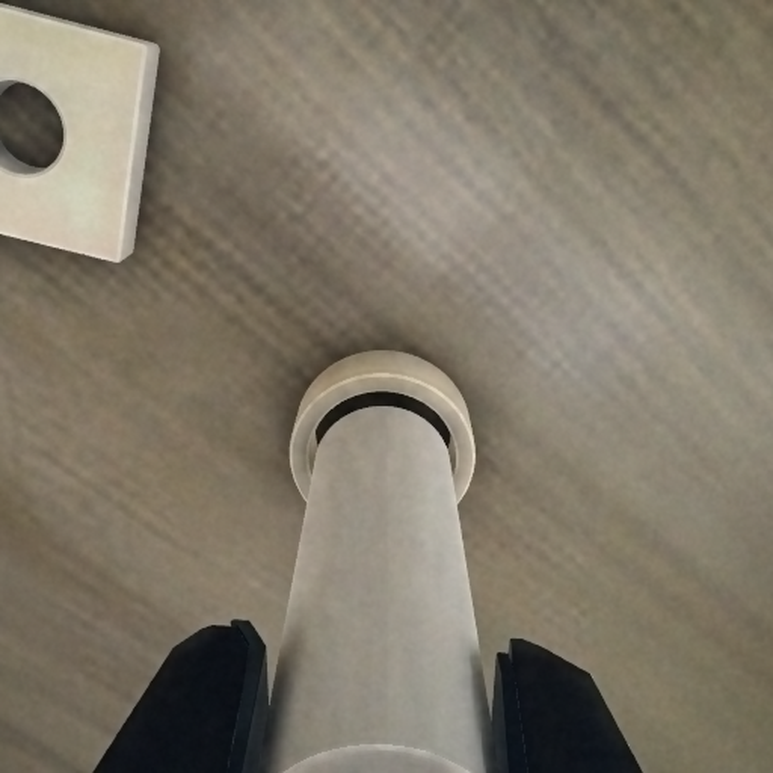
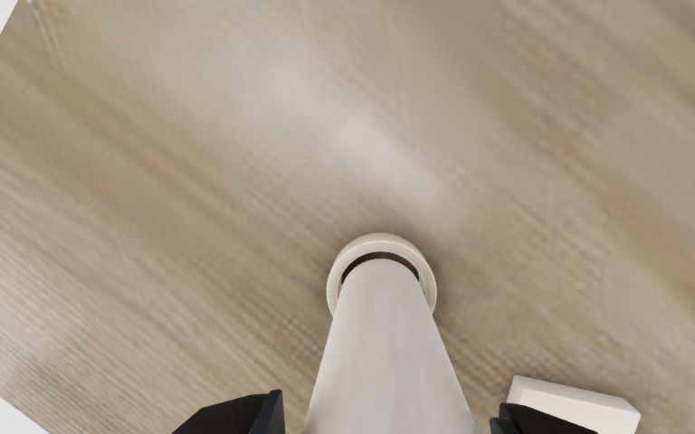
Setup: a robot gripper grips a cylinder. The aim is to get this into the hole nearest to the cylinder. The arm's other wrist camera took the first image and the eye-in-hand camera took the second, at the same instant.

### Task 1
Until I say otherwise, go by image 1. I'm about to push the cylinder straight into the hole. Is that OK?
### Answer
Yes. It's lined up and straight, so slide it straight in.
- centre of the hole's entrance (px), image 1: [382, 460]
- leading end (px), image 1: [382, 467]
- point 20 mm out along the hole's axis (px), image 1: [380, 508]
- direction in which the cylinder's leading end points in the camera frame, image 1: [0.01, -0.38, 0.93]
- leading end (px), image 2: [380, 297]
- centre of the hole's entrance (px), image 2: [381, 294]
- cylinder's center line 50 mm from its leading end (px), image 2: [387, 393]
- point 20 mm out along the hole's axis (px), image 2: [383, 319]
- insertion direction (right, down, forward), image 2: [0.07, -0.14, 0.99]
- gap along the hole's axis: 3 mm
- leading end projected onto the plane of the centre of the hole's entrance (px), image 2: [380, 294]
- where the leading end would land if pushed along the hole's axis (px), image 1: [382, 461]
